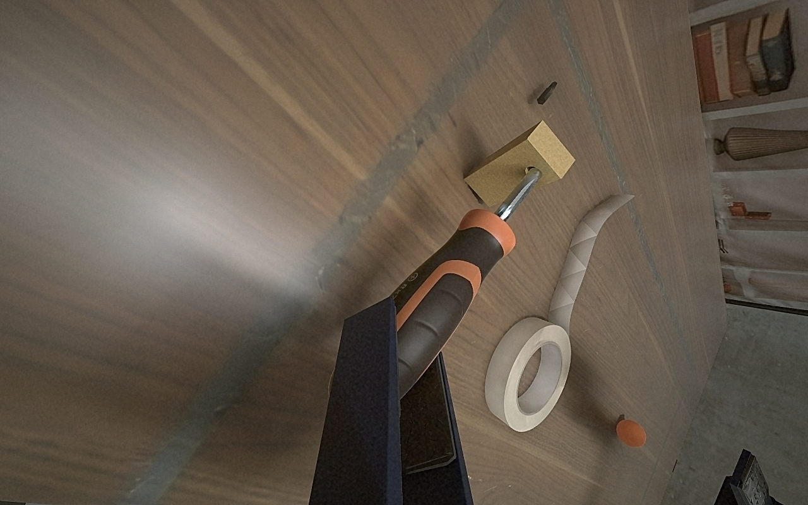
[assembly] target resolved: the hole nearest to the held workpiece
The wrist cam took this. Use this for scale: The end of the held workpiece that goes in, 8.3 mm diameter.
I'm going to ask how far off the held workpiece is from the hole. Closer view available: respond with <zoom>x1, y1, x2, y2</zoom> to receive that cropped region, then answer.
<zoom>480, 130, 580, 230</zoom>
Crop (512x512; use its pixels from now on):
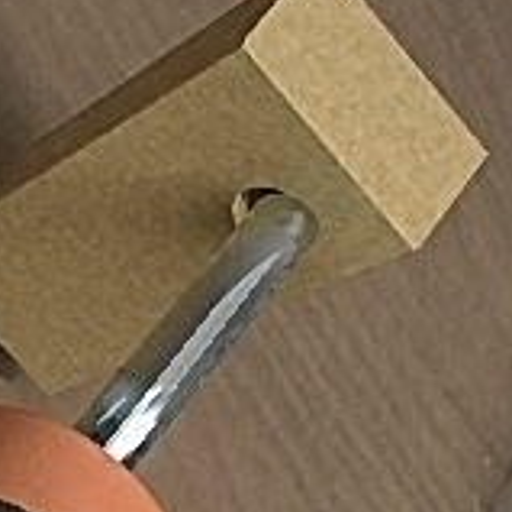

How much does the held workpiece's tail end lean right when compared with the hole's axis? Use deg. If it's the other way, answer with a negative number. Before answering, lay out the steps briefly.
Leading end at (286, 221)
30 mm back along its center line: (150, 389)
If it were straight, that would be at (154, 390)
The difference has a component of 3.7 px left
At about 8.83 px/mm, that's 3.7 / 8.83 = 0.4 mm
Its tail end leans asin(0.4 / 30) = 1° that way, so its leading end points right
=> -1

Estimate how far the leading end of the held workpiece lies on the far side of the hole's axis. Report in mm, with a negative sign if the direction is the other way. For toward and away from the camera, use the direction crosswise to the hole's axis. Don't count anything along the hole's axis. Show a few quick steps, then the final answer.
Leading end at (286, 221), hole at (270, 219)
Gap along the axis ≈ 2.1 mm
Pushed straight in, it lands at (295, 209)
Its miss has a component of 22.0 px towards the camera
Scale that way ≈ 6.07 px/mm
Offset = 22.0 / 6.07 = 3.6 mm
=> -3.6
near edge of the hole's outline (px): (288, 195)
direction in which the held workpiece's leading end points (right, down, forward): [0.64, -0.72, 0.27]
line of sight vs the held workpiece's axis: 48°
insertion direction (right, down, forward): [0.63, -0.72, 0.28]
